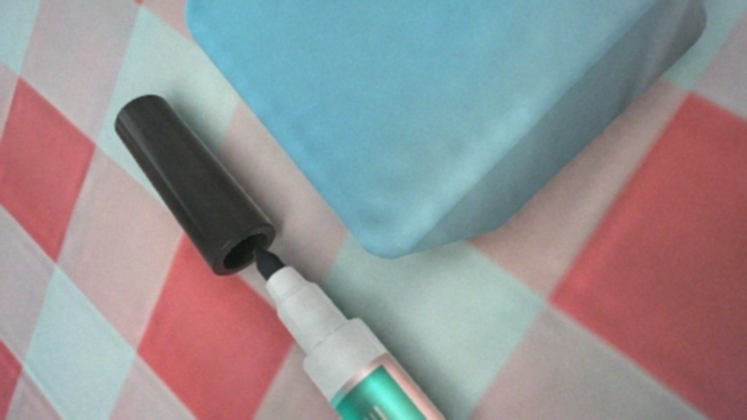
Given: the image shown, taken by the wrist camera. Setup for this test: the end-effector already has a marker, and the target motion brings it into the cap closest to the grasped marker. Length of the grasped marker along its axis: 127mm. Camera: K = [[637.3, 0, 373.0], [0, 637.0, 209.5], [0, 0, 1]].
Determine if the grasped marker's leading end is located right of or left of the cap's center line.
right
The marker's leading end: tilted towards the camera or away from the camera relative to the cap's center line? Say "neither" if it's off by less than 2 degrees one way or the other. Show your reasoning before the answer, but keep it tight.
If it were straight, the marker would be seen about 67° from end-on
It's seen about 66° from end-on
Its rear end leans 67 - 66 = 1° towards the camera, so its leading end points away from the camera
=> neither
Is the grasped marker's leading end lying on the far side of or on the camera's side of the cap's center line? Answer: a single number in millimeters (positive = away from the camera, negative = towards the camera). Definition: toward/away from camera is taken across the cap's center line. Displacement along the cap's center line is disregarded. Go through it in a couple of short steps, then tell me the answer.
Leading end at (255,248), cap at (245,251)
Gap along the axis ≈ 1.3 mm
Pushed straight in, it lands at (252,244)
Its miss has a component of 1.5 px towards the camera
Scale that way ≈ 1.87 px/mm
Offset = 1.5 / 1.87 = 0.8 mm
=> -0.8
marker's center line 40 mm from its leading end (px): (375,396)
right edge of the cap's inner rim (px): (266,235)
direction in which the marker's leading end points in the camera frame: [-0.64, -0.69, 0.34]
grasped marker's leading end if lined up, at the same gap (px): (249,255)
